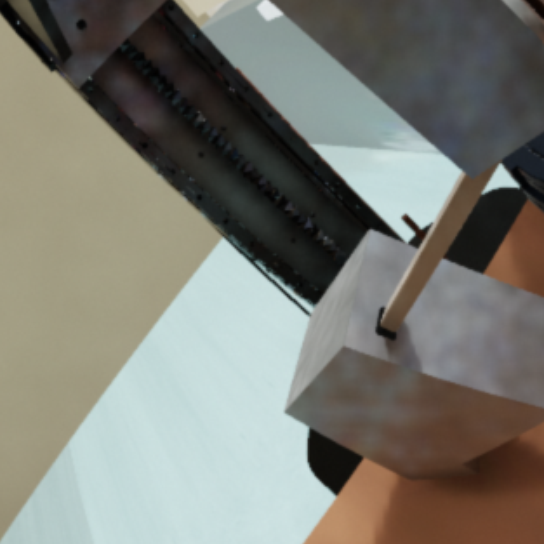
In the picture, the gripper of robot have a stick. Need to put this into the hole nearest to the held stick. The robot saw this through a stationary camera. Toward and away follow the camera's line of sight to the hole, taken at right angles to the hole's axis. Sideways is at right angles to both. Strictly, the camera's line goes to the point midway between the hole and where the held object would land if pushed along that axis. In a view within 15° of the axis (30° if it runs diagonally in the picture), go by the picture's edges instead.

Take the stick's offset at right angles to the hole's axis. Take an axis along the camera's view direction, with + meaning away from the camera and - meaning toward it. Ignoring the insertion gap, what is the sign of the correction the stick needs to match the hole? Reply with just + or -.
-
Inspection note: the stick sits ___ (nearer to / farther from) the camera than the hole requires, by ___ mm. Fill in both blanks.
Farther from, 1.0 mm
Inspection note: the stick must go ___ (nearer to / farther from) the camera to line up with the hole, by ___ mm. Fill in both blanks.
Nearer to, 1.0 mm
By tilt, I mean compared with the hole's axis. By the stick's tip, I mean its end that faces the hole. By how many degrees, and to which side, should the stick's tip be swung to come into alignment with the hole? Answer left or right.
7 degrees, left
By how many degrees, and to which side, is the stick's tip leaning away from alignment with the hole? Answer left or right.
7 degrees, right
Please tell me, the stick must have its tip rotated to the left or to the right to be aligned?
To the left.
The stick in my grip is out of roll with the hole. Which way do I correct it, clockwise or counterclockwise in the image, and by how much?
Counterclockwise, by 8°.
